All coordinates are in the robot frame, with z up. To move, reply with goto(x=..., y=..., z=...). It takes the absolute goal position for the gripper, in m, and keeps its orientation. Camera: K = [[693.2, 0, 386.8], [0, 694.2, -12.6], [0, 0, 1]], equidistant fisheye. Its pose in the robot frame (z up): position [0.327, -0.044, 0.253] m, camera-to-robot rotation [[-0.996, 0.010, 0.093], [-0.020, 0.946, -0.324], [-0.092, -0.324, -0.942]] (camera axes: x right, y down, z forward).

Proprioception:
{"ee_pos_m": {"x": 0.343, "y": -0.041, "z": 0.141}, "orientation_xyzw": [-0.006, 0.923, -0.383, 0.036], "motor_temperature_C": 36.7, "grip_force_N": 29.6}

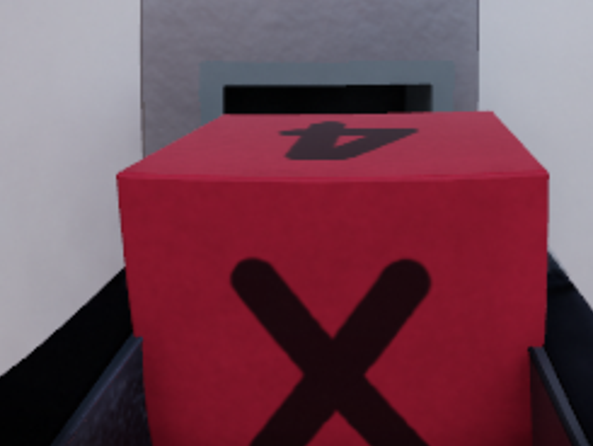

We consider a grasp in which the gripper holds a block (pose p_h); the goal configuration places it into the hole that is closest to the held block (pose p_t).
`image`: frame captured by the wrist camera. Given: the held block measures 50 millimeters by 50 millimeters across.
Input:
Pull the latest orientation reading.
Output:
[-0.006, 0.923, -0.383, 0.036]
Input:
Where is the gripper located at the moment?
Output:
{"x": 0.343, "y": -0.041, "z": 0.141}
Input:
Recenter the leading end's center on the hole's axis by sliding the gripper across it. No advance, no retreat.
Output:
goto(x=0.342, y=-0.041, z=0.141)
